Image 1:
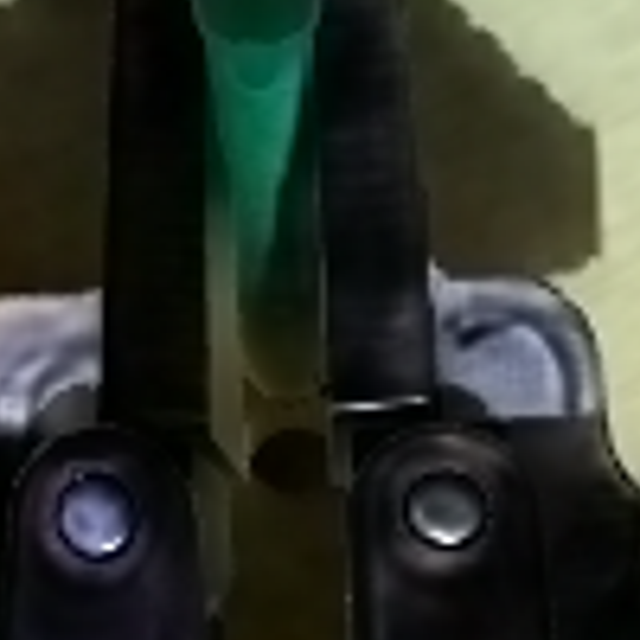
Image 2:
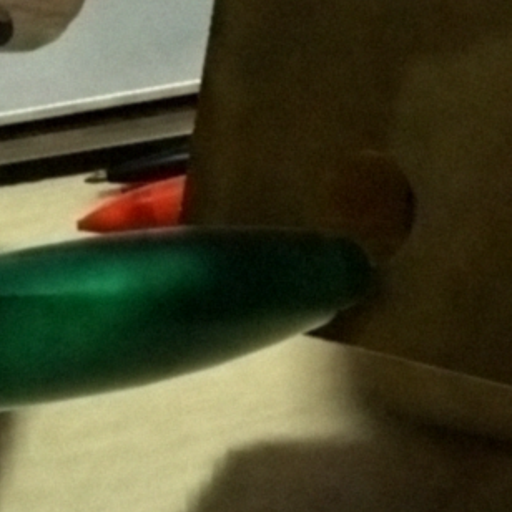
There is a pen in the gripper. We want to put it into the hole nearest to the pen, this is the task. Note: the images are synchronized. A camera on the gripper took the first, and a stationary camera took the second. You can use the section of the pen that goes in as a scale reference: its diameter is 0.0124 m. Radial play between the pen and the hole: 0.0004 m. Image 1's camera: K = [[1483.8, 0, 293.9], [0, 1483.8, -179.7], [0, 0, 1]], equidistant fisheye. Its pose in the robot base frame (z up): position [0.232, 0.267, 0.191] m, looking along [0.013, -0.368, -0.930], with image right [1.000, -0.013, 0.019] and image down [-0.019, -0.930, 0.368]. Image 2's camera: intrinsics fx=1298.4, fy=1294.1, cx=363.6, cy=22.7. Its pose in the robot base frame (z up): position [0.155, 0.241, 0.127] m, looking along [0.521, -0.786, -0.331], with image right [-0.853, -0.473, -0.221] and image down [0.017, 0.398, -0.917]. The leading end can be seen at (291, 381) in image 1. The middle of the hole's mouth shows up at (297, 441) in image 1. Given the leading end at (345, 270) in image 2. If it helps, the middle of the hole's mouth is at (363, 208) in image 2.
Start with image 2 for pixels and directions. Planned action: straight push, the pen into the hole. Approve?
No. Tilt the pen's rear end 5° toward the top of the picture, pivoting on its leading end. Shift the pen 7.0 mm toward the top of the picture. Then guide it straight in.
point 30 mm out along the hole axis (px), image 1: (297, 382)
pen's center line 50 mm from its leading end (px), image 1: (275, 208)
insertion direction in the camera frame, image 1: [0.00, 0.59, 0.81]
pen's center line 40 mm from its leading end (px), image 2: (102, 313)
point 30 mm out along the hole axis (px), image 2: (199, 198)
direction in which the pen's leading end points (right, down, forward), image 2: [0.50, 0.07, 0.86]
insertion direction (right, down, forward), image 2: [0.52, 0.15, 0.84]
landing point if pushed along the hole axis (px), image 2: (363, 270)
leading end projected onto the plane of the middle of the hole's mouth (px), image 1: (291, 389)
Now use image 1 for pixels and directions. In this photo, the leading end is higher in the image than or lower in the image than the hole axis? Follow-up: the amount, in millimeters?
higher, 6.9 mm
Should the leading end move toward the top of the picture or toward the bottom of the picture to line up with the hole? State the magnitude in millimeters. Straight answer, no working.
down, 6.9 mm
